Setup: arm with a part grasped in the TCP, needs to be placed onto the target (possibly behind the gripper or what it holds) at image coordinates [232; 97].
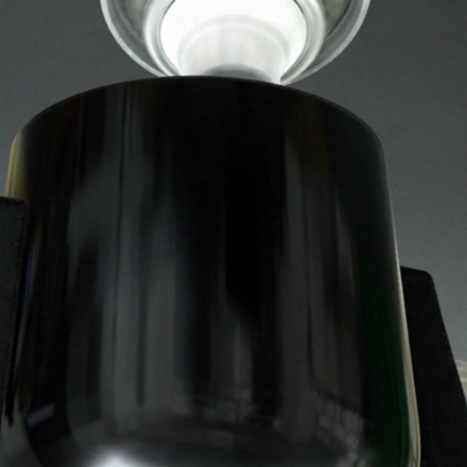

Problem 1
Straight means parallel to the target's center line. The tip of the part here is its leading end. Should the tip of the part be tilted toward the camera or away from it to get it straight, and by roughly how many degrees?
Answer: Away from the camera, 12°

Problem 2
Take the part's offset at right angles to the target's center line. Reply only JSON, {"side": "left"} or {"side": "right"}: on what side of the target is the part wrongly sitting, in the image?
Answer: {"side": "left"}

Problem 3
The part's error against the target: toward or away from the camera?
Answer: Toward

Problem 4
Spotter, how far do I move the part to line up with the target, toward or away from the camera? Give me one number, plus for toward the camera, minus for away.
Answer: -3.6 mm
